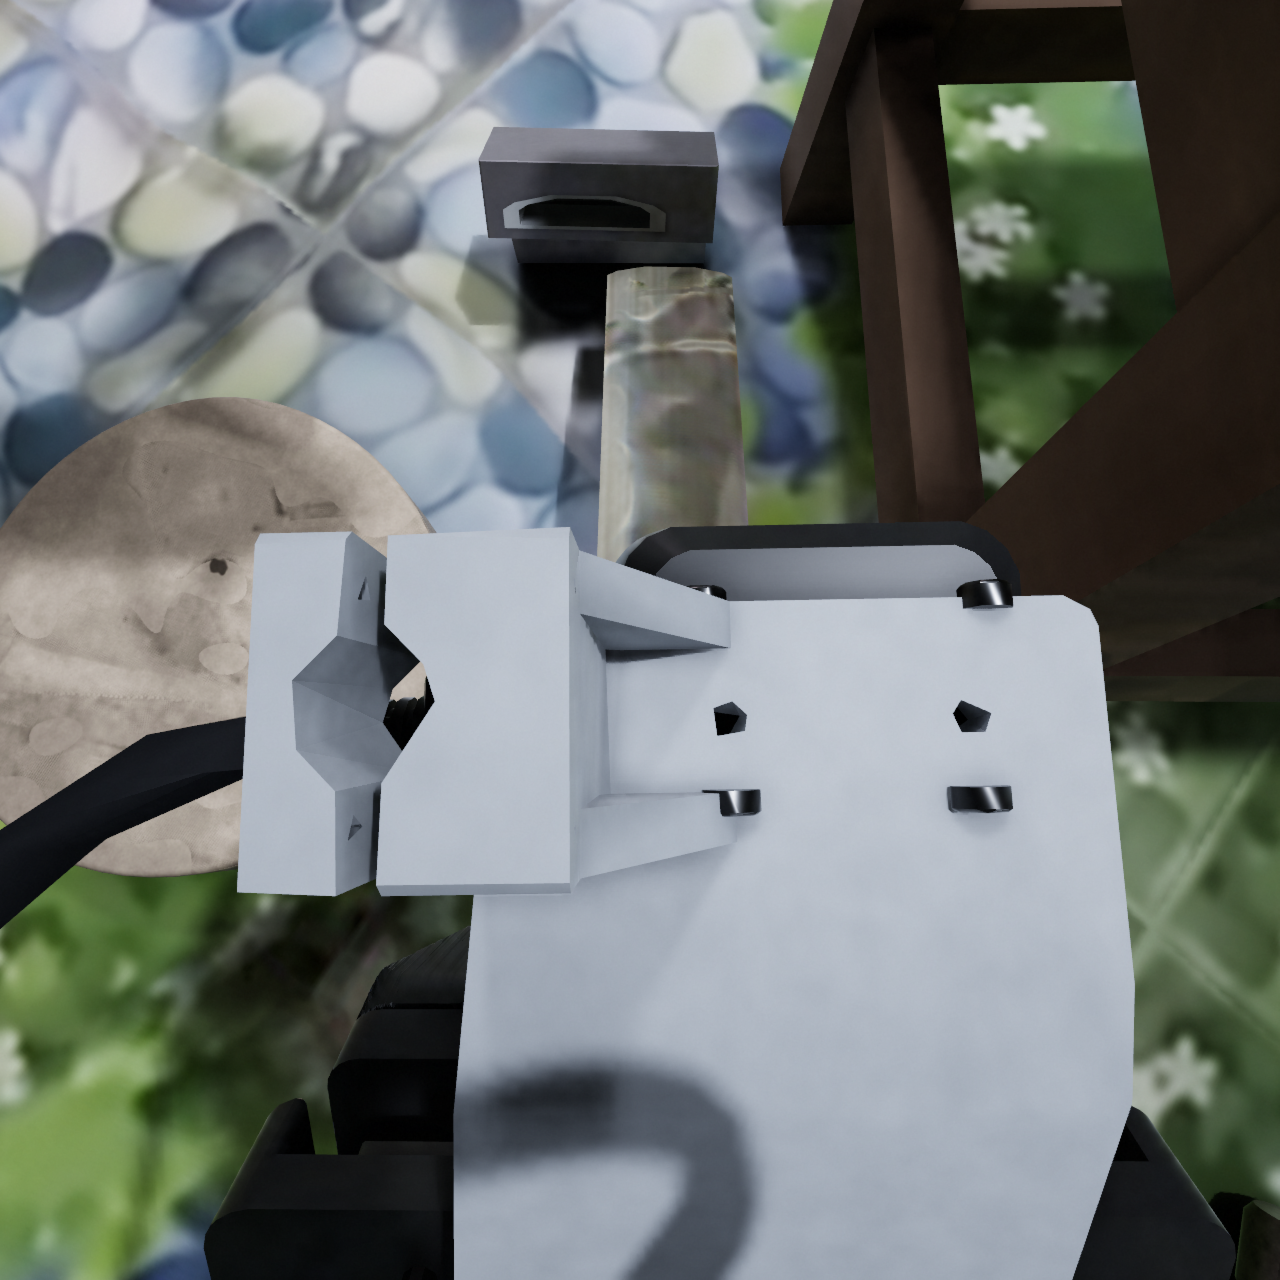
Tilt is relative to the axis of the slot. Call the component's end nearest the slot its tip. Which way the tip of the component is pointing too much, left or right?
It points too much to the left.

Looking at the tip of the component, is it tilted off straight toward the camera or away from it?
Toward

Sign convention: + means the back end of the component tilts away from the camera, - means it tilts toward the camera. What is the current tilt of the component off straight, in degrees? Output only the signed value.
+13

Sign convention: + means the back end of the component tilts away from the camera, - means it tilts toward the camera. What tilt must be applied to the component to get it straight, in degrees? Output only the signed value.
-13

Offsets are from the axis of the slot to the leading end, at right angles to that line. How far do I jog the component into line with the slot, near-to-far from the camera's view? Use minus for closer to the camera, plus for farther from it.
-17.3 mm

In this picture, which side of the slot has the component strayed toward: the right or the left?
It has strayed toward the right.

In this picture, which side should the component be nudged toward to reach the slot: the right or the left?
It should be nudged toward the left.

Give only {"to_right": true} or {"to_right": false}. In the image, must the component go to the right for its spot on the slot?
{"to_right": false}
